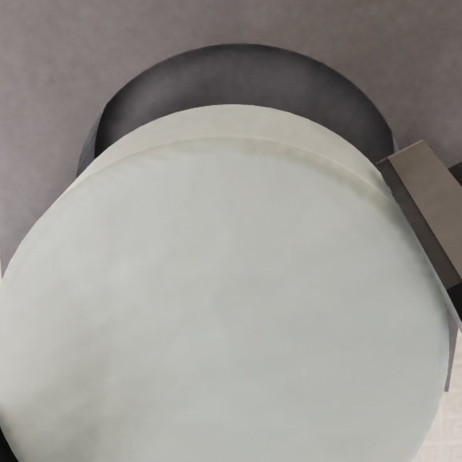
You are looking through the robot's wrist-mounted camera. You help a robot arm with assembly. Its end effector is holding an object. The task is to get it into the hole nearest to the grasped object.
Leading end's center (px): (234, 285)
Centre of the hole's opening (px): (244, 201)
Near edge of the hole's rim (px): (259, 44)
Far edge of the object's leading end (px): (218, 452)
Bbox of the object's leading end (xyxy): [42, 103, 416, 452]
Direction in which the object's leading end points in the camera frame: [-0.11, -0.18, 0.98]
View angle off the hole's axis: 27°
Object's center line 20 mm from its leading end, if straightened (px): (225, 381)
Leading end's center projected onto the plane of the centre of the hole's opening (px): (241, 215)
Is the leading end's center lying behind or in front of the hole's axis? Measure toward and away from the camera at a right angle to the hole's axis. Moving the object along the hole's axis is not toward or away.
Behind
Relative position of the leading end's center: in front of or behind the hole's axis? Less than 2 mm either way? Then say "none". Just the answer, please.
Behind
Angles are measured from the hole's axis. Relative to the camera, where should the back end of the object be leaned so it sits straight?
Away from the camera
